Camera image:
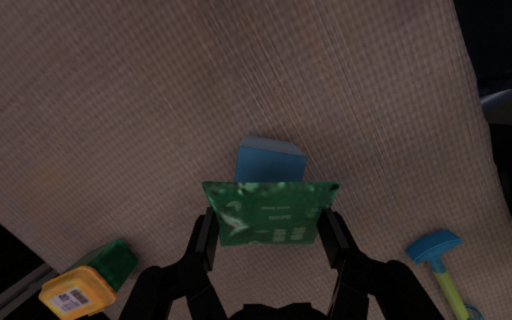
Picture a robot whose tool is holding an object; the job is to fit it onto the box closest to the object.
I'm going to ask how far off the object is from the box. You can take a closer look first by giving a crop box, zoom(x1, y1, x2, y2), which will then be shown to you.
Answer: zoom(110, 70, 350, 310)
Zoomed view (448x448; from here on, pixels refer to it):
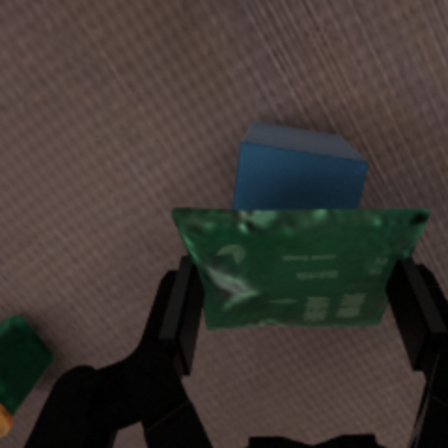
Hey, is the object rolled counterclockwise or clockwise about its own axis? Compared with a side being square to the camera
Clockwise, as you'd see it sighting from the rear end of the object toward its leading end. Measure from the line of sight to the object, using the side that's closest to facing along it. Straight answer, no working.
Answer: clockwise
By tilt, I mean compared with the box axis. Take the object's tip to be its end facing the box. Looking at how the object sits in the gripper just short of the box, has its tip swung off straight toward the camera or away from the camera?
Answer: Its tip has swung 28° toward the camera.
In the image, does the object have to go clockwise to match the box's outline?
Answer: Yes.
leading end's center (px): (297, 275)
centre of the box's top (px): (292, 222)
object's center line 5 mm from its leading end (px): (297, 286)
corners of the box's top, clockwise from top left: (240, 142), (369, 162), (338, 292), (222, 276)
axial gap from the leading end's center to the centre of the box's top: 45.3 mm
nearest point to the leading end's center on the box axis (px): (297, 267)
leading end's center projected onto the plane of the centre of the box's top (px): (292, 228)
